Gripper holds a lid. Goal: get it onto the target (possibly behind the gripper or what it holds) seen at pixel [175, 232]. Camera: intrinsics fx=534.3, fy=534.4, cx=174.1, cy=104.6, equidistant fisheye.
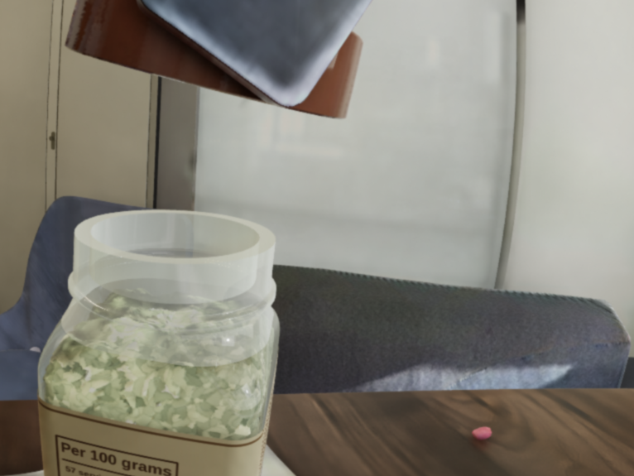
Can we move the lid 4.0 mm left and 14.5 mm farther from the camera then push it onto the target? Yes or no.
No. Tilt the lid's tail end 12° left and 4° farther from the camera, pivoting on its lower end. Then make that move, and guide it straight on.
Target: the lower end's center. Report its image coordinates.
(205, 81)
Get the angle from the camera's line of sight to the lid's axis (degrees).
88°
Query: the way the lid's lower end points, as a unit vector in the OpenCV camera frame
[-0.24, 0.96, 0.10]
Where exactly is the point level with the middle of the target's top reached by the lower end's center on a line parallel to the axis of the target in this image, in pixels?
(197, 256)
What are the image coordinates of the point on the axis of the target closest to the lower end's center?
(182, 81)
